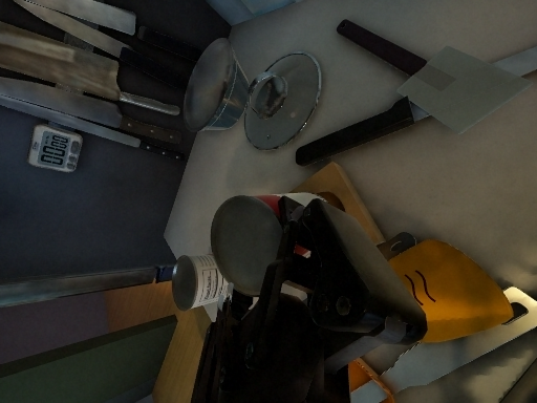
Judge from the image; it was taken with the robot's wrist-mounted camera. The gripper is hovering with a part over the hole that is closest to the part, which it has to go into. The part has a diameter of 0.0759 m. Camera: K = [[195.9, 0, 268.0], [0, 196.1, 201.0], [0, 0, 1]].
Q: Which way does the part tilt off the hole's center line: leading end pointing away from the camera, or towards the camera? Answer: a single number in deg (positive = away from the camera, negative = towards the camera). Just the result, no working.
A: 8
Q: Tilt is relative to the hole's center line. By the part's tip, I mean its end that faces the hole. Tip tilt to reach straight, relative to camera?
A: 8° toward the camera.
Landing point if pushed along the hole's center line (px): [311, 223]
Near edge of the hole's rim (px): [346, 222]
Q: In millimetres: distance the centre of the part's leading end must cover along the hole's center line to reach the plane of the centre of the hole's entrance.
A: Unclear at this size: probably 0 to 21 mm. A closer look would help.
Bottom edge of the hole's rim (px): [312, 250]
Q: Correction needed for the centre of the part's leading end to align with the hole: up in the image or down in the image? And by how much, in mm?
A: 6 mm up
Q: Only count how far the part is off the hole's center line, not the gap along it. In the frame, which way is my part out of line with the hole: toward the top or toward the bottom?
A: bottom
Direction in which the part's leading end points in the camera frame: [0.57, -0.07, 0.82]
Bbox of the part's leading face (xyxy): [278, 191, 337, 253]
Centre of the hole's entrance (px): [315, 219]
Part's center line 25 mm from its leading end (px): [295, 226]
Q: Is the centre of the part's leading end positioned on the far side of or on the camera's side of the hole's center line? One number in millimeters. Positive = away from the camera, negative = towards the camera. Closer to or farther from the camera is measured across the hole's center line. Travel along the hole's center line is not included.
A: 5
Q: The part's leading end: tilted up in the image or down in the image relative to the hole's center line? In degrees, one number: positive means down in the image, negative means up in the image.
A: -11
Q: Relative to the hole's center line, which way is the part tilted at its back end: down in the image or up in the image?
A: Down
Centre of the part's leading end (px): [305, 223]
